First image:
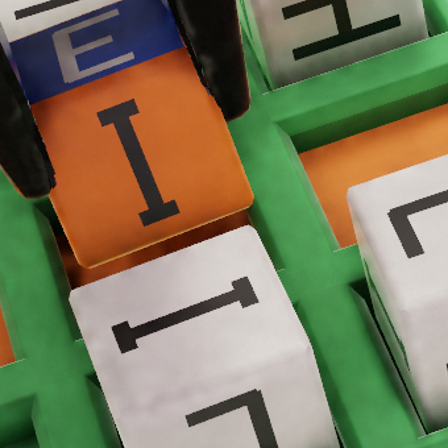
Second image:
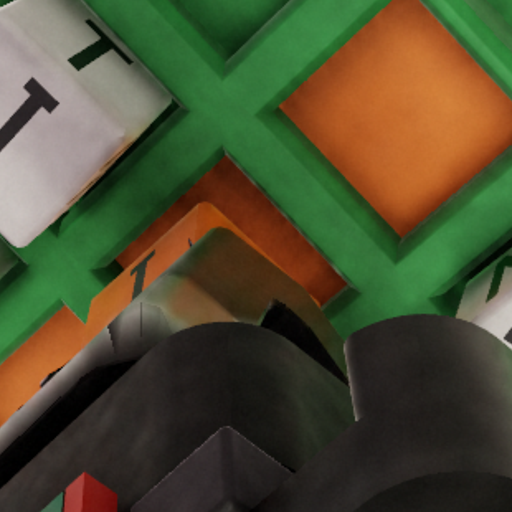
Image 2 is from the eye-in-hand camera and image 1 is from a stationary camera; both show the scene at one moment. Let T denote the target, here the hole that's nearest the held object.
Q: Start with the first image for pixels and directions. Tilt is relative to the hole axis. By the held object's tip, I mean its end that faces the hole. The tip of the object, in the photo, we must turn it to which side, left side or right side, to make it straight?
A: left
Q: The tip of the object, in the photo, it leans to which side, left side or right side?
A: right
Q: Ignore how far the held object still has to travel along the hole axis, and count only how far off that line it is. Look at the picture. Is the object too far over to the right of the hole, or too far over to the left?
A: right
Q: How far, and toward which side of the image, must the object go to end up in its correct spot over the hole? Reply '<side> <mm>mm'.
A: left 2mm
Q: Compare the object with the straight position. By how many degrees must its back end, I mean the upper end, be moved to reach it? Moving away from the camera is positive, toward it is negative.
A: -14°
